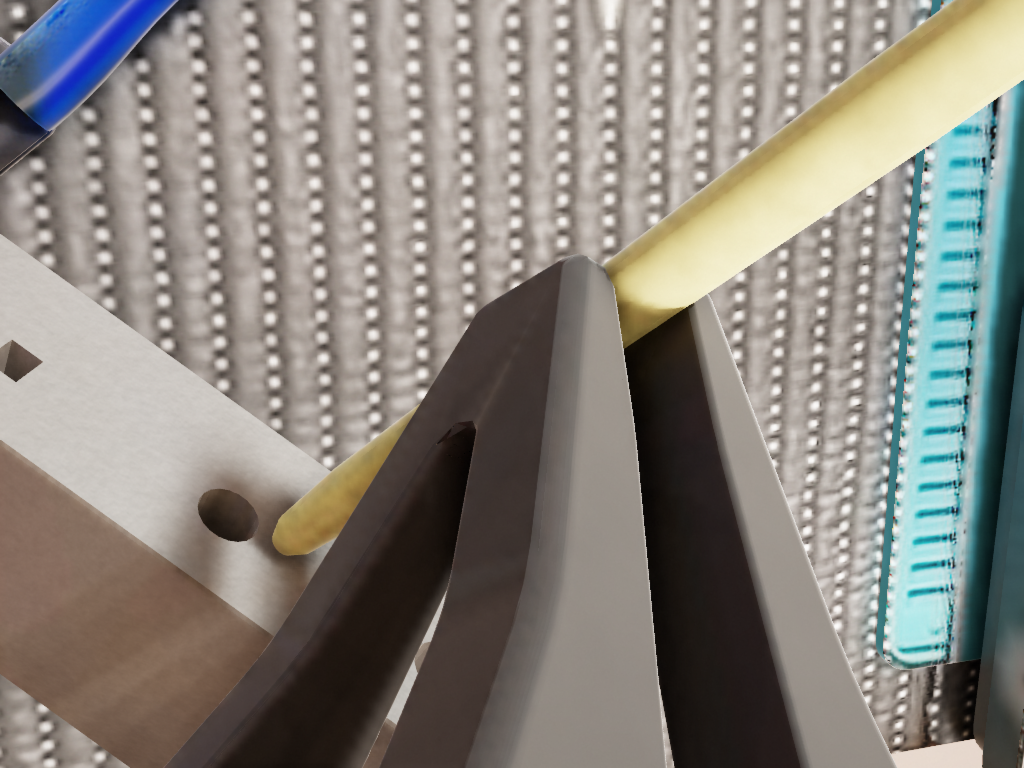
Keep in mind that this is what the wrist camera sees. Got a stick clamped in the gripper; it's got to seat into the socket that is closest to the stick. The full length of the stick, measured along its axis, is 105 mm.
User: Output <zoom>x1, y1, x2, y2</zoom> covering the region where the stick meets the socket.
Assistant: <zoom>90, 420, 400, 730</zoom>
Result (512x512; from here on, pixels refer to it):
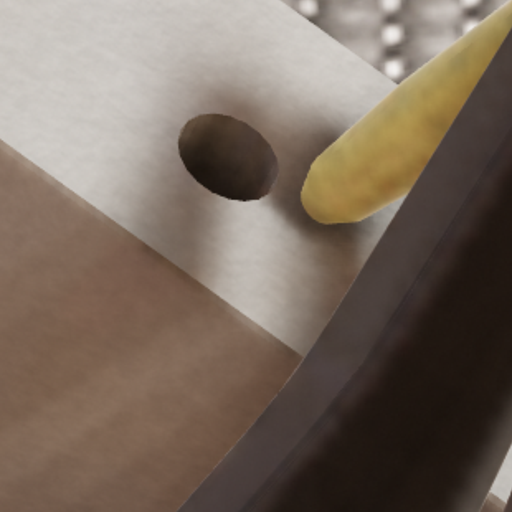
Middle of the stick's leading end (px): (320, 202)
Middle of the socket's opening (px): (228, 156)
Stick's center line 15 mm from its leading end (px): (429, 124)
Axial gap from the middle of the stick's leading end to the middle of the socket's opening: 1.6 mm
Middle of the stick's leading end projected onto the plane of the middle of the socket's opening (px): (312, 215)
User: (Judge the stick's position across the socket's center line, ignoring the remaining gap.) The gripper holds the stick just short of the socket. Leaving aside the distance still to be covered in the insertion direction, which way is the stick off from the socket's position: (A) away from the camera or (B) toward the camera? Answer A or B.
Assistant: B
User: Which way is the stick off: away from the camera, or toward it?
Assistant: toward
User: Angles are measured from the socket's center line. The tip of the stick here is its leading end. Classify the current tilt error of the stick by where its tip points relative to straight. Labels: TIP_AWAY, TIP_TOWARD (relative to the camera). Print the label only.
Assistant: TIP_AWAY
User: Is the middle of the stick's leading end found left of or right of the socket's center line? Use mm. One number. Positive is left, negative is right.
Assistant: -6.9
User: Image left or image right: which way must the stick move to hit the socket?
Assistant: Image left
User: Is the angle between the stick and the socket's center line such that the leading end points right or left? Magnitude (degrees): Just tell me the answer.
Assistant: Left, 12.8°
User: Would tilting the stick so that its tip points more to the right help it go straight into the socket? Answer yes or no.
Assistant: yes
